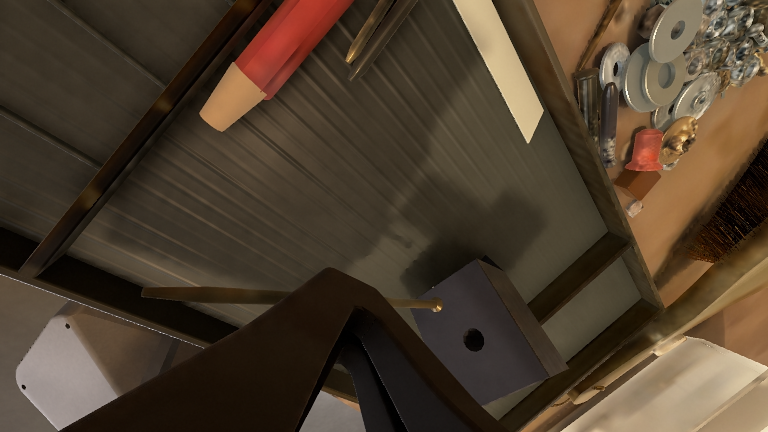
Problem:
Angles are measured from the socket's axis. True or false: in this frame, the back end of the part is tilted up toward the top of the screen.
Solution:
False
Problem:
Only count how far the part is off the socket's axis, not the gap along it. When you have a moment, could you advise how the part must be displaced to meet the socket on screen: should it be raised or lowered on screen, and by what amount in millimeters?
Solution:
Lowered, 10.0 mm
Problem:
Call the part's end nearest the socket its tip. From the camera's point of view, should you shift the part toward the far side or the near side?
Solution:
The near side
